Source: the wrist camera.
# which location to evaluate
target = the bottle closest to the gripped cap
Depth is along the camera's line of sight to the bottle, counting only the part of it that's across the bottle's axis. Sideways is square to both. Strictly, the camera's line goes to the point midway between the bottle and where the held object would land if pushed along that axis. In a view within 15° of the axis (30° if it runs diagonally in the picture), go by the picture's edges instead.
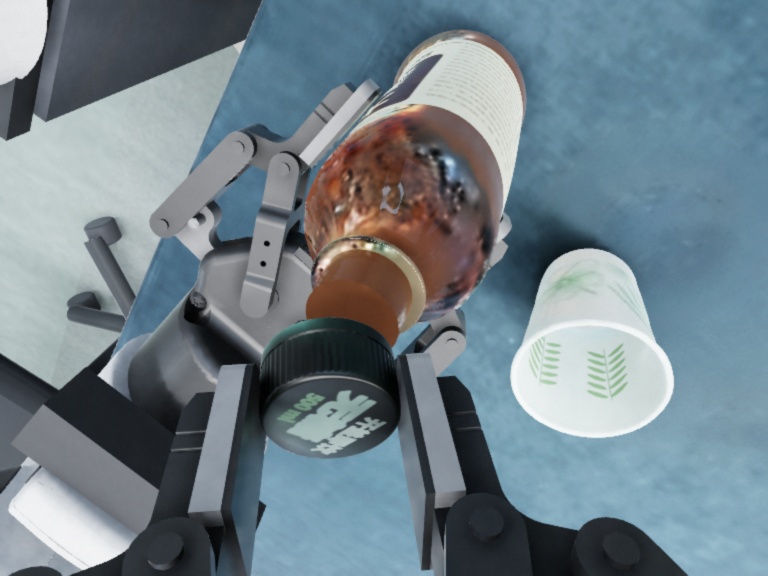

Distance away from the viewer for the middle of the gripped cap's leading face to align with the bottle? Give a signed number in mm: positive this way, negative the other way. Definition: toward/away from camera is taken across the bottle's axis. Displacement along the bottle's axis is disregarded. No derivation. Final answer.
-0.2

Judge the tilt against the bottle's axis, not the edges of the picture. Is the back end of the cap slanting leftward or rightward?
It slants rightward.

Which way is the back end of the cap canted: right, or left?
It's canted right.

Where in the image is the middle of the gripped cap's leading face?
(328, 364)

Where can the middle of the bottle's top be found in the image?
(350, 321)

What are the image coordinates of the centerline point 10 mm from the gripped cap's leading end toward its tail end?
(329, 398)

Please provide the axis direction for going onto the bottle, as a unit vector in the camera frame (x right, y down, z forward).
[0.28, -0.54, 0.79]

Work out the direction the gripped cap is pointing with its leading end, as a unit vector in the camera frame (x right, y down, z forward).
[-0.09, -0.66, 0.75]

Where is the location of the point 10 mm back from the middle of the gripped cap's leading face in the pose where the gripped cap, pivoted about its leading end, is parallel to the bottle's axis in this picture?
(311, 393)

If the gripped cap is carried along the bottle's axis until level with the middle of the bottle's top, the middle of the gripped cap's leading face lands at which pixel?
(351, 322)
